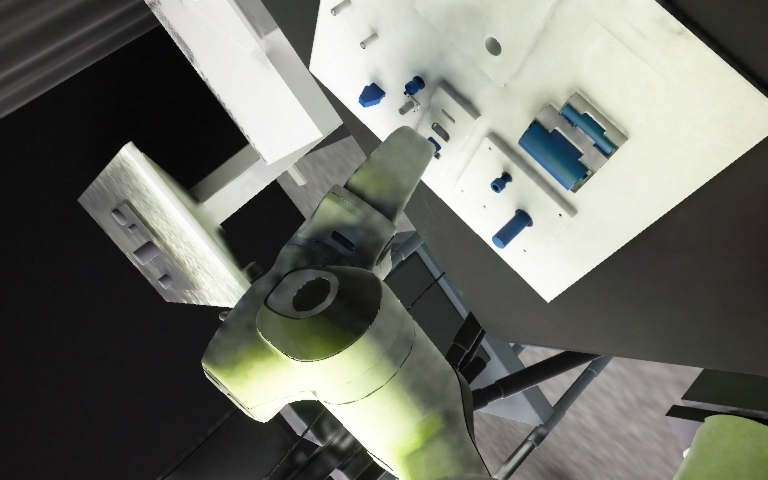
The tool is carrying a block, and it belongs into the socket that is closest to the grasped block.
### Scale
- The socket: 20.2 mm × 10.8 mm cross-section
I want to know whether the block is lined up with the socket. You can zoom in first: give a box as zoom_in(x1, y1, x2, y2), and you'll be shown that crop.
zoom_in(400, 100, 500, 200)
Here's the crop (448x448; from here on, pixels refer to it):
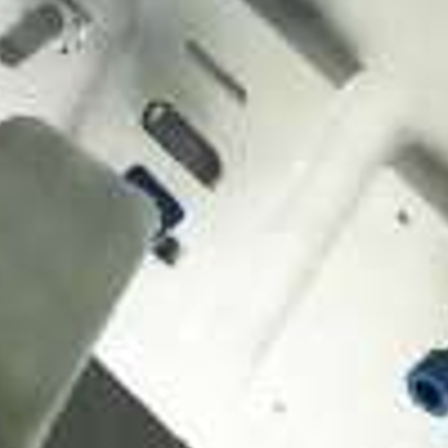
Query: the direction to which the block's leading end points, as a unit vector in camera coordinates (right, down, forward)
[0.68, -0.61, 0.41]
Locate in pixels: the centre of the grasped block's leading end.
(157, 194)
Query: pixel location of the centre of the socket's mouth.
(183, 143)
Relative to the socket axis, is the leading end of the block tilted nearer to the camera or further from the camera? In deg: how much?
Further, 1°
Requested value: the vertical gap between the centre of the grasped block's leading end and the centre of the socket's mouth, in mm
13.5 mm
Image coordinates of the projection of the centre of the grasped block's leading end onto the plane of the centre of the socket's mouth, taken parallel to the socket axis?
(197, 160)
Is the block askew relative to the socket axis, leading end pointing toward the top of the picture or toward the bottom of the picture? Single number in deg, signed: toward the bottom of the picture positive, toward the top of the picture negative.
-1
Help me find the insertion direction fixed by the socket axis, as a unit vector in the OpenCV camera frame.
[0.69, -0.61, 0.40]
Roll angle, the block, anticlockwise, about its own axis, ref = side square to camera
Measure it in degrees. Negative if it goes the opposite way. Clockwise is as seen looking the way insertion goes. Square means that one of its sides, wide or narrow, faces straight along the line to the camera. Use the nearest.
5
